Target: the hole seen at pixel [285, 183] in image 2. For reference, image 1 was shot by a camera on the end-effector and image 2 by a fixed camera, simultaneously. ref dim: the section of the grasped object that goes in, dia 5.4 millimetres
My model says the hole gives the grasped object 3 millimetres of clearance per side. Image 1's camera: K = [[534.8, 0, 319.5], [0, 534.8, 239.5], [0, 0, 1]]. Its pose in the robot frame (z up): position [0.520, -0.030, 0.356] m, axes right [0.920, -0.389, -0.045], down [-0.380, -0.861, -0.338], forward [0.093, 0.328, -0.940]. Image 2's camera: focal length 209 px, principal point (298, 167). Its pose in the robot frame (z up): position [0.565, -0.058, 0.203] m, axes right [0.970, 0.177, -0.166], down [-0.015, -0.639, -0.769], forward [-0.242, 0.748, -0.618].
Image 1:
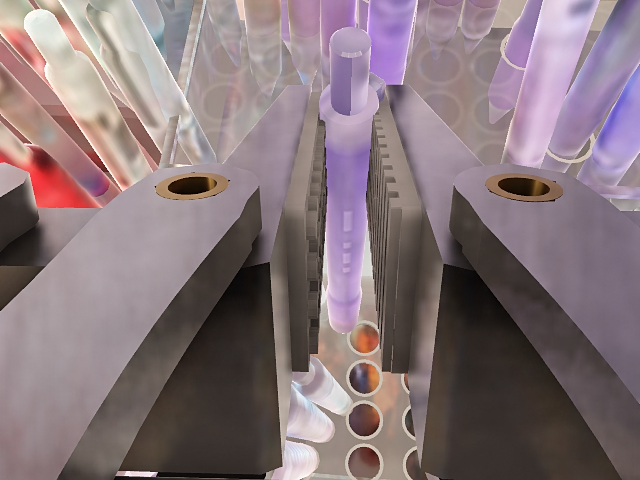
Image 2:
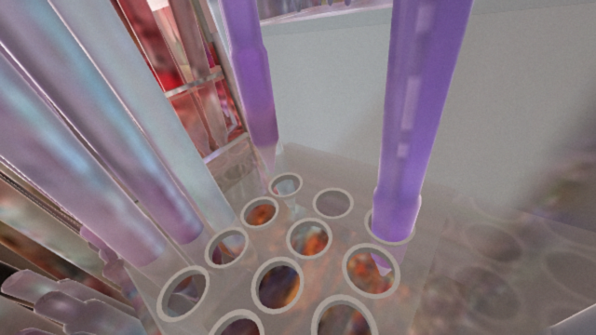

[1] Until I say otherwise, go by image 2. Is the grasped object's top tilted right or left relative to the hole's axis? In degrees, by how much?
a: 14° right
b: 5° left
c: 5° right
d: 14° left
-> c
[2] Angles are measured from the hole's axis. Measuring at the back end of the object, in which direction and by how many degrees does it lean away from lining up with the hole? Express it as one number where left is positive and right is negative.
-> -5°
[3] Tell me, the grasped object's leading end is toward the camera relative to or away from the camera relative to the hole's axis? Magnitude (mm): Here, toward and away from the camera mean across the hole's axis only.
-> 7.6 mm away
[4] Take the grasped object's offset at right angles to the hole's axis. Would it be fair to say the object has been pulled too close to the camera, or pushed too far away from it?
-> pushed
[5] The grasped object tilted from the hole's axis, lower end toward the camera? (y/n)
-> yes
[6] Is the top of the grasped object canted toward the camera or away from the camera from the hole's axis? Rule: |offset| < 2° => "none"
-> away
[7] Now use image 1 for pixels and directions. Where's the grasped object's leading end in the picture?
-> (343, 332)
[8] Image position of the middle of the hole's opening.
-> (364, 337)
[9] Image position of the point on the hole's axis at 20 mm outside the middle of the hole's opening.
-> (366, 328)
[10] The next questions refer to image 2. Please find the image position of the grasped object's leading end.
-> (272, 173)
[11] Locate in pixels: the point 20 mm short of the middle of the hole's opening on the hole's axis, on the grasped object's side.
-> (273, 140)
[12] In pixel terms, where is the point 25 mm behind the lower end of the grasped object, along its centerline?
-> (260, 115)
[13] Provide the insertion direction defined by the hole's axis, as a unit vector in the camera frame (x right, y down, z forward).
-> [0.17, 0.77, 0.62]
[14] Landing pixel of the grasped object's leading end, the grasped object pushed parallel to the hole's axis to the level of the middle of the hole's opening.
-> (272, 175)
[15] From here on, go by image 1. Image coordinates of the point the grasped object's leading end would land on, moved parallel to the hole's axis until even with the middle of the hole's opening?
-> (343, 332)
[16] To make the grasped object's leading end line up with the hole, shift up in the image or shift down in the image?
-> down
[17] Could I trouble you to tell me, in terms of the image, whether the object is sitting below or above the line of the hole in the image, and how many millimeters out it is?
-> Above, 2.2 mm
